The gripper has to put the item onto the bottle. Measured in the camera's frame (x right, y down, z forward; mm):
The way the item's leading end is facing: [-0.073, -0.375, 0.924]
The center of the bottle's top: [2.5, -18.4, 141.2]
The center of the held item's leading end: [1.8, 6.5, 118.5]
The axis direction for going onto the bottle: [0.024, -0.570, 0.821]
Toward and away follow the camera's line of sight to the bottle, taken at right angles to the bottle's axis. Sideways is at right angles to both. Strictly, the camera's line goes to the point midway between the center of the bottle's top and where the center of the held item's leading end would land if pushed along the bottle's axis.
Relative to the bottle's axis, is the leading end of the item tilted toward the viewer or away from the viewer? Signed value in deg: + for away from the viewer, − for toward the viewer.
+13

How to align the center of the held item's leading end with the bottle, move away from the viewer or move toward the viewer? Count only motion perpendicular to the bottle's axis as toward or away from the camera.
toward

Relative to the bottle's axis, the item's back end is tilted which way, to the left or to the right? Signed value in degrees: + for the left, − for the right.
-5
